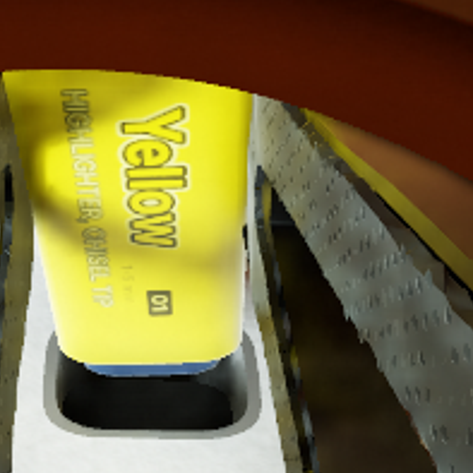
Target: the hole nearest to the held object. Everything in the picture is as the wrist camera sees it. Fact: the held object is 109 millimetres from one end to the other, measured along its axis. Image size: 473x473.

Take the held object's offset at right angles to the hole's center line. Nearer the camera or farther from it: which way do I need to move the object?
Nearer the camera.
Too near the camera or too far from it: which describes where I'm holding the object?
Too far from it.
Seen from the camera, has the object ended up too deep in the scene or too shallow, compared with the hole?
Too deep
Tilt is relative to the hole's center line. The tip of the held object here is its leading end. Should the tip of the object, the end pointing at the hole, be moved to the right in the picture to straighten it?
No
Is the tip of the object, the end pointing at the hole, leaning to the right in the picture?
Yes
